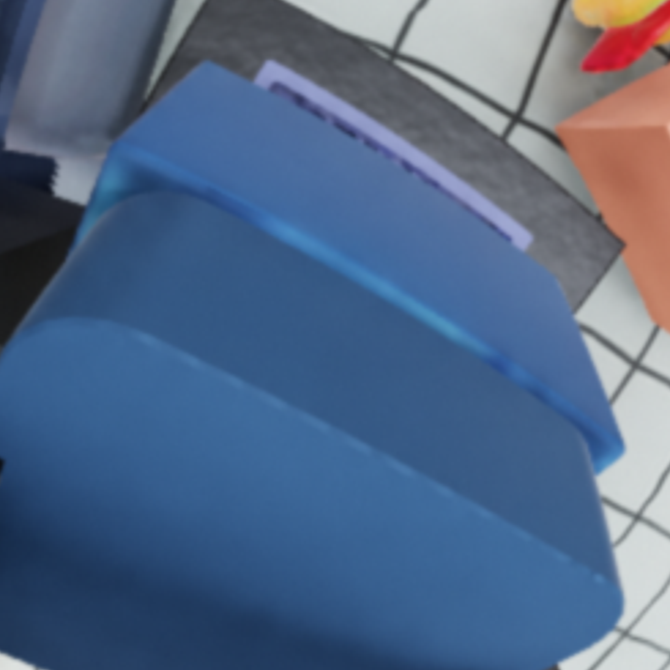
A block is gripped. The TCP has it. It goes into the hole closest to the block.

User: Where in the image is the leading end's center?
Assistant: (293, 313)
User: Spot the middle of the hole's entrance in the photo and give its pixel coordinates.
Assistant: (322, 270)
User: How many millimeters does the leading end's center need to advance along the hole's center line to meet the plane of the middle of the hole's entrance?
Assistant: Unclear when looking along the axis: roughly 36 to 52 mm. A side view would settle it.
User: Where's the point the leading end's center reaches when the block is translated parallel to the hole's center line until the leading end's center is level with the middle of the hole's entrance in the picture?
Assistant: (303, 266)
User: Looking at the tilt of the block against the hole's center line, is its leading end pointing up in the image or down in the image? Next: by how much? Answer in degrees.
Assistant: up, 19 deg
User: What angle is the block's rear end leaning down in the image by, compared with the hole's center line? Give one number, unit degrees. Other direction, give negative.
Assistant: 19
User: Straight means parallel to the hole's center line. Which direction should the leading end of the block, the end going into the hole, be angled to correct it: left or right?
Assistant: left
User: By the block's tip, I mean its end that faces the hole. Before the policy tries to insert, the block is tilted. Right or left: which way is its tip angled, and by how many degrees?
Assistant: Right, 2 degrees
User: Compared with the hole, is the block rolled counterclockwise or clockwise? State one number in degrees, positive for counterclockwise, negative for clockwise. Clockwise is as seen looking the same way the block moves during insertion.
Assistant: 1
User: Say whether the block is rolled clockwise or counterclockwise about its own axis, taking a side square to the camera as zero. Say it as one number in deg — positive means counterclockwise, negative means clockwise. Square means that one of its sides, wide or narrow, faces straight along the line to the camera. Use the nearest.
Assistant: -22
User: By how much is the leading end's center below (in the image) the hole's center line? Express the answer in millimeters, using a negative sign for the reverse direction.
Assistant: -1
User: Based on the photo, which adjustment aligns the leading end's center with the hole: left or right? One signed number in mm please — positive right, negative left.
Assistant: 5
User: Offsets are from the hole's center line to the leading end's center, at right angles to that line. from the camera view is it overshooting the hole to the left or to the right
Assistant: to the left
